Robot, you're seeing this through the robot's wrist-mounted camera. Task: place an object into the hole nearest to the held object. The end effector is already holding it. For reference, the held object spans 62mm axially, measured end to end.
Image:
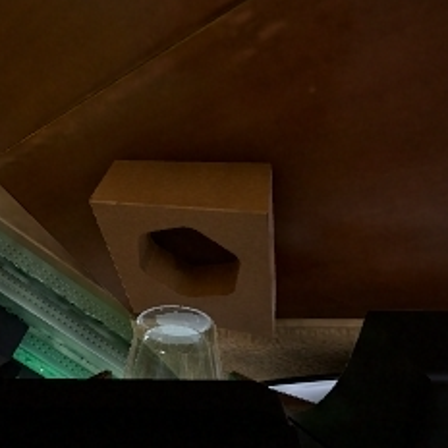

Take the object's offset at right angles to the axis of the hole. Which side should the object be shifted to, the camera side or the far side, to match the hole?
The camera side, 34 mm.
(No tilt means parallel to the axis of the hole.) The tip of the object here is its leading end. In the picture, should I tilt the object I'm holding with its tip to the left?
No
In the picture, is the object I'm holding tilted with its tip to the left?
Yes
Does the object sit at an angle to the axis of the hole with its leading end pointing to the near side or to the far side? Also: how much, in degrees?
Near side, 4 degrees
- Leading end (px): (175, 322)
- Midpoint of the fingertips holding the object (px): (167, 381)
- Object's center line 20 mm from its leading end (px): (173, 373)
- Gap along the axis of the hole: 7 mm
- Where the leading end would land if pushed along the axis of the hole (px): (179, 308)
